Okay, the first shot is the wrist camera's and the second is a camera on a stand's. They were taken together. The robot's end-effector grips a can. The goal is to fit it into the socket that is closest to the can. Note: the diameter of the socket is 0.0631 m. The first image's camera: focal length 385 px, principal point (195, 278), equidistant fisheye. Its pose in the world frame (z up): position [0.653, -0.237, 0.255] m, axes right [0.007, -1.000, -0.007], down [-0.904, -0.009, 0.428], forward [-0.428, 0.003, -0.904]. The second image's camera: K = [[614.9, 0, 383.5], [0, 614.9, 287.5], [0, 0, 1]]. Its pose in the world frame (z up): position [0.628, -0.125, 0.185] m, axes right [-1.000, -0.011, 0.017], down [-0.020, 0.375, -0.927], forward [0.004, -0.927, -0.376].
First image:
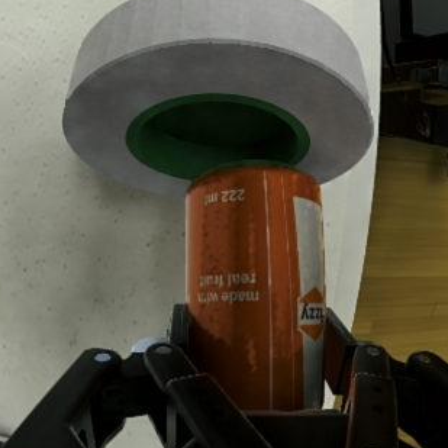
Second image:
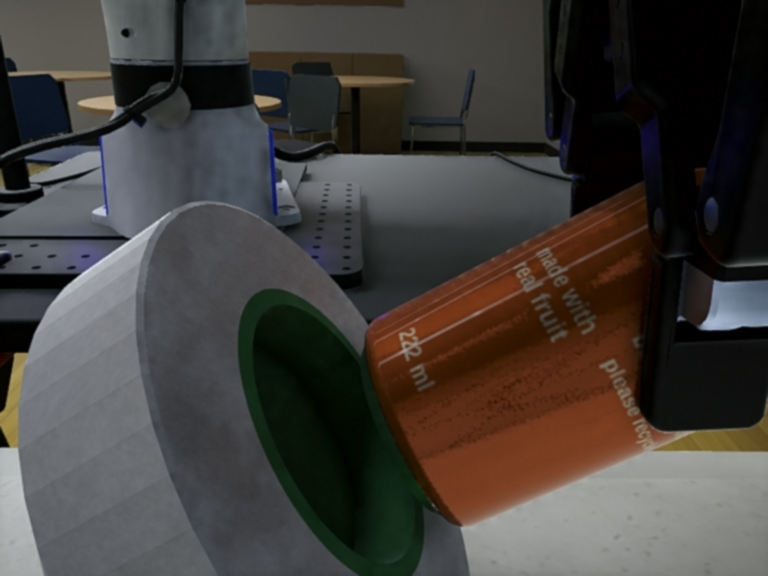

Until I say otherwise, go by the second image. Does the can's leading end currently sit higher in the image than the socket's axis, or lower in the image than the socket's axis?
Lower
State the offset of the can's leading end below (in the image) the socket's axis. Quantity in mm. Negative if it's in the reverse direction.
8
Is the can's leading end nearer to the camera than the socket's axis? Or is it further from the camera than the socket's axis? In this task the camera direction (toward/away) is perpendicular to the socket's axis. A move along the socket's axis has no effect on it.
Further
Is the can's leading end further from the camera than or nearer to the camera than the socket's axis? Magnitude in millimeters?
Further, 23 mm
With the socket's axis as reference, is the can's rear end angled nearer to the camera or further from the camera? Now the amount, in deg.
Further, 4°
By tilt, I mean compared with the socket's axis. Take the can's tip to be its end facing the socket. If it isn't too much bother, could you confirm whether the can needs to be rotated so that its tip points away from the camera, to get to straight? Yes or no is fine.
Yes
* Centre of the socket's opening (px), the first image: (217, 147)
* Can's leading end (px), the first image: (253, 179)
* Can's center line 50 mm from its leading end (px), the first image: (255, 295)
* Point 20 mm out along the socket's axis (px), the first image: (216, 194)
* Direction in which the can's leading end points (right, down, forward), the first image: [0.01, -1.00, 0.09]
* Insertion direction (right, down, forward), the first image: [0.04, -0.99, 0.16]
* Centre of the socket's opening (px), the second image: (342, 423)
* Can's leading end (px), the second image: (403, 427)
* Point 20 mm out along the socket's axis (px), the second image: (415, 384)
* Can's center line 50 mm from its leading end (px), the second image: (580, 344)
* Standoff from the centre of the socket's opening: 5 mm
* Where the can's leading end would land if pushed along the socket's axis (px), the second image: (387, 435)
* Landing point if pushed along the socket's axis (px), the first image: (253, 169)
